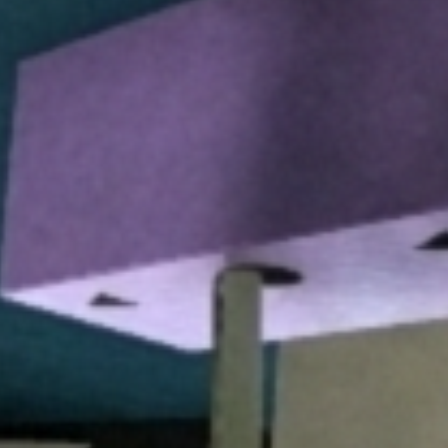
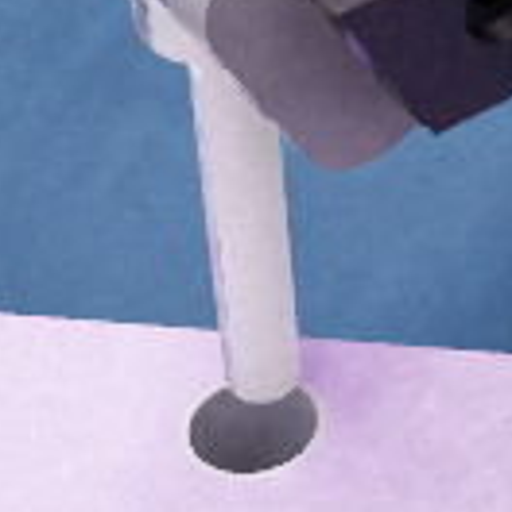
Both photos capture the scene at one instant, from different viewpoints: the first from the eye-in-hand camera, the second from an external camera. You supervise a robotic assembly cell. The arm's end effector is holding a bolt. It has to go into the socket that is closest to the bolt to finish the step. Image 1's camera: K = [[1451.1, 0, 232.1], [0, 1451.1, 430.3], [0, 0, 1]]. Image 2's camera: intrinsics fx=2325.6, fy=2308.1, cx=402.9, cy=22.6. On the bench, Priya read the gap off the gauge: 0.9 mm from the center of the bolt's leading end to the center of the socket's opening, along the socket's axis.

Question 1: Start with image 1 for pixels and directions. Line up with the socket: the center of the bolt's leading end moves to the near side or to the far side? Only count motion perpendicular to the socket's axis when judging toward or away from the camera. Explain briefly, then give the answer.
Image 1: leading end at [237, 275], socket at [262, 275]
Image 2: leading end at [263, 378], socket at [253, 425]
Let g be the gap along the axis, d the offset away from image 1's camera, and s the offset to the right in image 1
s ≈ -2.8 mm
In image 1 it looks 0.1 mm out along the axis: 0.97 g + 0.26 d = 0.1
In image 2 it looks 1.4 mm across the axis (right is positive): -0.91 d + 0.41 s = 1.4
Solving: g = 0.9 mm, d = -2.8 mm
Final answer: Far side

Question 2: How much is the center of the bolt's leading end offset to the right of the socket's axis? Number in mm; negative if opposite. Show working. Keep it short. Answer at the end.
Leading end at [237, 275], socket at [262, 275]
Gap along the axis ≈ 0.9 mm
Pushed straight in, it lands at [238, 267]
Its miss has a component of 24.7 px left
Scale that way ≈ 8.72 px/mm
Offset = 24.7 / 8.72 = 2.8 mm
Final answer: -2.8

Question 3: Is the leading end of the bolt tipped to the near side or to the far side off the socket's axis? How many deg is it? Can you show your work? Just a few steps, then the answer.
If it were straight, the bolt would be seen about 75° from end-on
It's seen about 73° from end-on
Its back end leans 75 - 73 = 2° to the near side, so its leading end points to the far side
Final answer: Far side, 2°

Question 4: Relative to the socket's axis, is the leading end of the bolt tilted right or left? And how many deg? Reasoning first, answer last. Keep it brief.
Leading end at [237, 275]
10 mm back along its center line: [236, 361]
If it were straight, that would be at [231, 361]
The difference has a component of 4.9 px right
At about 8.9 px/mm, that's 4.9 / 8.9 = 0.6 mm
Its back end leans asin(0.6 / 10) = 3° that way, so its leading end points left
Final answer: Left, 3°
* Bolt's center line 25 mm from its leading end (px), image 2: [236, 119]
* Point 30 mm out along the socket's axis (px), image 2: [191, 103]
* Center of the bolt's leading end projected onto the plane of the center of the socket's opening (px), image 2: [264, 386]

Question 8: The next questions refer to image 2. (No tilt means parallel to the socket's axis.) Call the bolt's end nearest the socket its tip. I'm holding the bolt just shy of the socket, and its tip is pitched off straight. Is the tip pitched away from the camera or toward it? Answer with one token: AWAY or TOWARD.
AWAY

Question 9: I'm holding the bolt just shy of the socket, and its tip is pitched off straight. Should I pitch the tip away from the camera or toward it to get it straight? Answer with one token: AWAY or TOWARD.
TOWARD
